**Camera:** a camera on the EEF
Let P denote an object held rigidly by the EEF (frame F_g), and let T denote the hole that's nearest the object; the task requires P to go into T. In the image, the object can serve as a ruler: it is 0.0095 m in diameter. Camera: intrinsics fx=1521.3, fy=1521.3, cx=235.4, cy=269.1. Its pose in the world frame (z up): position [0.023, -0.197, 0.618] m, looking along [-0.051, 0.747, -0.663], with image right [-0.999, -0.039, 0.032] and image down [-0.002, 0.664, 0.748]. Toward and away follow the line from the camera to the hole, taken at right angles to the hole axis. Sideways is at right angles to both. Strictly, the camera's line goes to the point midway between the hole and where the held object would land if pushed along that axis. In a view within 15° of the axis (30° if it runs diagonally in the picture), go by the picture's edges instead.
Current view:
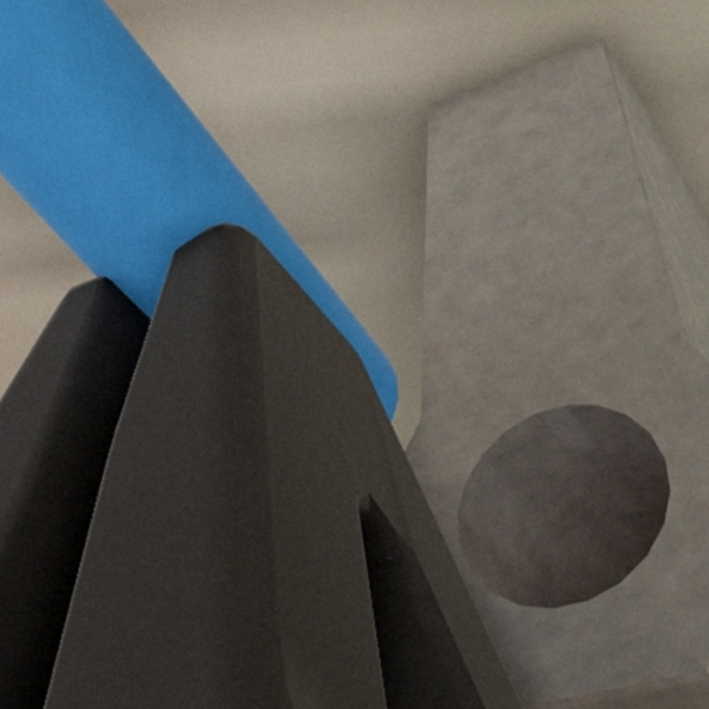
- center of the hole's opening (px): (559, 502)
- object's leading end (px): (332, 413)
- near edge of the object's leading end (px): (374, 461)
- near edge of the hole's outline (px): (631, 573)
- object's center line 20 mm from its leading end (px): (174, 231)
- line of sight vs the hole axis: 35.4°

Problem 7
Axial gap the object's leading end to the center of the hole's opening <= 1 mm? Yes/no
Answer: no

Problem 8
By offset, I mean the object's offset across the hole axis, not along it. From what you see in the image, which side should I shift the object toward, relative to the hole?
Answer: The right

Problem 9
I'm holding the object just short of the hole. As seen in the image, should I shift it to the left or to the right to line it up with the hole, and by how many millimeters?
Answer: To the right, 6.4 mm

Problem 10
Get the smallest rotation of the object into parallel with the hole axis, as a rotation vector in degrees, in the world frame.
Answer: [2, 2, 5]

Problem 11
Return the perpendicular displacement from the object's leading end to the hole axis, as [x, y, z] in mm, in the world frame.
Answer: [-8.4, -5.7, 5.2]

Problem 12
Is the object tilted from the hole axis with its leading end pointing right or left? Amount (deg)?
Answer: left, 3.0°

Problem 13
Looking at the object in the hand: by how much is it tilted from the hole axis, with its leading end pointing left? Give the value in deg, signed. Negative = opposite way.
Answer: 3.0

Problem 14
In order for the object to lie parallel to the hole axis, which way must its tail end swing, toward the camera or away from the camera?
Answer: away

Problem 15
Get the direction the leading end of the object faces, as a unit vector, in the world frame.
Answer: [-0.49, 0.87, -0.05]

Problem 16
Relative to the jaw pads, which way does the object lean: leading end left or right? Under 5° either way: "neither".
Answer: neither

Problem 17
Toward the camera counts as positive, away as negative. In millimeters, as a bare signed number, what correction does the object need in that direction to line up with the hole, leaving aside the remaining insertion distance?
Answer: 9.4
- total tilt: 5.6°
